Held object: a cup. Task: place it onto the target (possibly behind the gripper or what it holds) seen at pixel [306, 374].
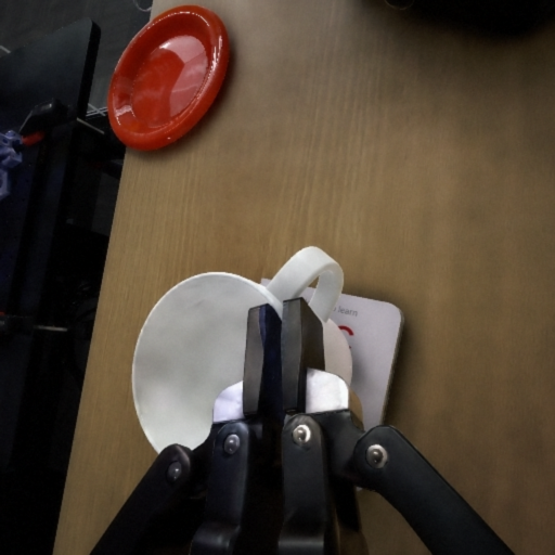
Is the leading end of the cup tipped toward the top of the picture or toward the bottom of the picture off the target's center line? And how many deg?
Up, 0.6°

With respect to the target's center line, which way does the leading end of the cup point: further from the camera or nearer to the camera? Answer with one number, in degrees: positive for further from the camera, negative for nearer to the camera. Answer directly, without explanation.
+1.2
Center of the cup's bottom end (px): x=297, y=364
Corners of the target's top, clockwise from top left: x=261, y=277, x=404, y=305, x=364, y=498, x=223, y=434
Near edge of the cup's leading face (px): x=352, y=359
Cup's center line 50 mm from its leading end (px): x=253, y=367
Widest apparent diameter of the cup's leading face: 117 px
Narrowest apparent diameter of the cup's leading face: 104 px
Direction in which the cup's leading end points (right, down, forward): [0.43, 0.17, 0.89]
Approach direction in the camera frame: [0.45, 0.18, 0.87]
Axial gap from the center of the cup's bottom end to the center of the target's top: 11.6 mm
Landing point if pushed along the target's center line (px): x=305, y=363
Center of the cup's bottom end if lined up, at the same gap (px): x=298, y=375
